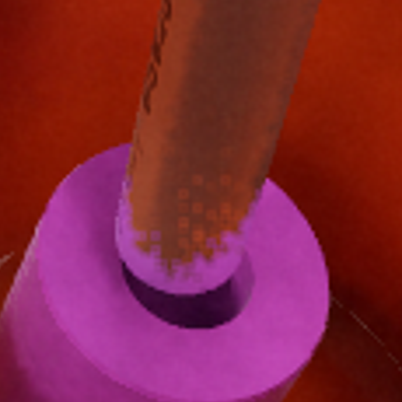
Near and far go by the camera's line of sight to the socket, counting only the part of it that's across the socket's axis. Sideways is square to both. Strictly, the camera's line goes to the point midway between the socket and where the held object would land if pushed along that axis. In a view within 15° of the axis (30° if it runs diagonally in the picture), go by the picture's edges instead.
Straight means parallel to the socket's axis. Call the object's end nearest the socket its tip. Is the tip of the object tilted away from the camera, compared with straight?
Yes
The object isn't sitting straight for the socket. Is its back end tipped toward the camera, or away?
Toward
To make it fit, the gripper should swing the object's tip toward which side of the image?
Left
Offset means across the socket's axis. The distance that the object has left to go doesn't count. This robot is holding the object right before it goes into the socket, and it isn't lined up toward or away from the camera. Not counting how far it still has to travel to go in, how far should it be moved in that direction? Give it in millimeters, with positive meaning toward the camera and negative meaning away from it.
-2 mm
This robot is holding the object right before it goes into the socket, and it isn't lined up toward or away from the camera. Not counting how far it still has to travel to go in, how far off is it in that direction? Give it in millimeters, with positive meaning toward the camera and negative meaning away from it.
+2 mm
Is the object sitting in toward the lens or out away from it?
in
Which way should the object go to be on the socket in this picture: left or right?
right
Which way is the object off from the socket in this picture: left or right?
left
